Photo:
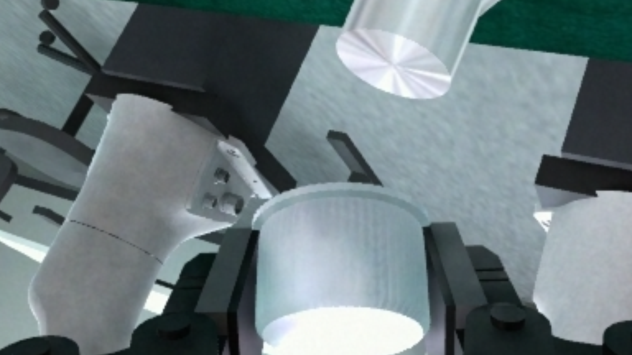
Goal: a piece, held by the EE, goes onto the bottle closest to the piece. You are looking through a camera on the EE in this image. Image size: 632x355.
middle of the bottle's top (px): x=392, y=66
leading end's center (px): x=341, y=225
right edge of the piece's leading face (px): x=426, y=232
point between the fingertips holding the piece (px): x=342, y=283
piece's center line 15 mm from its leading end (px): x=342, y=298
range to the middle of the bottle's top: 16.7 cm
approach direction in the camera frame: [0.36, -0.86, 0.37]
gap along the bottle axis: 37 mm
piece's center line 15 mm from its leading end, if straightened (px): x=312, y=297
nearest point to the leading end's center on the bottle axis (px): x=328, y=221
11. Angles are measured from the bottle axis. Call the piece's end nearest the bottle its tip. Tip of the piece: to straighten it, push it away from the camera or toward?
Toward
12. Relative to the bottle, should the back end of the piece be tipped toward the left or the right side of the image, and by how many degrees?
Toward the left side, 20 degrees
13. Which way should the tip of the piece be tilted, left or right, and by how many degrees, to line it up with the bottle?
Right, 20 degrees
